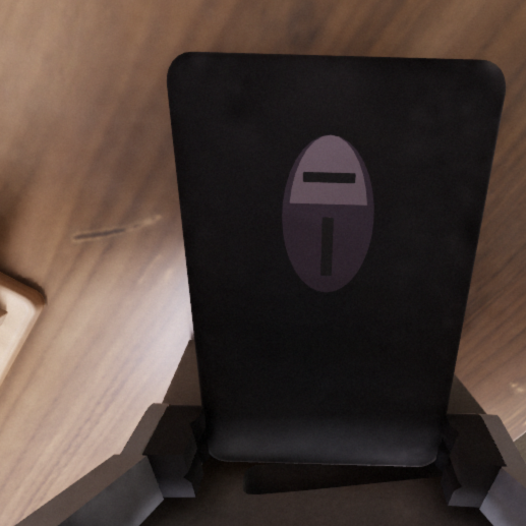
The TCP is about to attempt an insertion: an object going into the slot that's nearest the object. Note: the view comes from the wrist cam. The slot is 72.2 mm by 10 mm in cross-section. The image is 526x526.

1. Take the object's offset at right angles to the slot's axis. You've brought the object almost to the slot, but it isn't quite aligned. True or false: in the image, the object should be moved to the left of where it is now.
False
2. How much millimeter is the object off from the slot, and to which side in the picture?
12.1 mm to the left
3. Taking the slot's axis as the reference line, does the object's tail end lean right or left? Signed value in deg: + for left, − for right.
1
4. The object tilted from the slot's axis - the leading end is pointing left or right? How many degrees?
Right, 1°
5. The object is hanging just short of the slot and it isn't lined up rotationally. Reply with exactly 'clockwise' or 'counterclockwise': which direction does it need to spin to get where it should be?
counterclockwise
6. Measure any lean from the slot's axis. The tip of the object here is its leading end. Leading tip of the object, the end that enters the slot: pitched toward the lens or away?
Toward the lens
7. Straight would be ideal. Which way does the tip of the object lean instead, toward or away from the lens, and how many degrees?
Toward the lens, 6°
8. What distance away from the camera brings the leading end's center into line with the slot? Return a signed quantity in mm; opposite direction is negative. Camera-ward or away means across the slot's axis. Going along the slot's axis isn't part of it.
3.5
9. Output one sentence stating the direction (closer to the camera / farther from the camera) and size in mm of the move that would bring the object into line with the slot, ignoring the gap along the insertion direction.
Move it 3.5 mm farther from the camera.
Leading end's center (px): [322, 461]
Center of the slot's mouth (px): [362, 469]
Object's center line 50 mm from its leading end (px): [328, 299]
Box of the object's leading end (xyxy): [214, 453, 430, 469]
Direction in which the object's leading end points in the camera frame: [-0.02, 0.94, 0.34]
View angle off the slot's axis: 39°
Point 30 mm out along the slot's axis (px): [371, 392]
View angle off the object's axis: 46°
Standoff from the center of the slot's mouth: 5.8 mm
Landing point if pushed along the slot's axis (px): [322, 474]
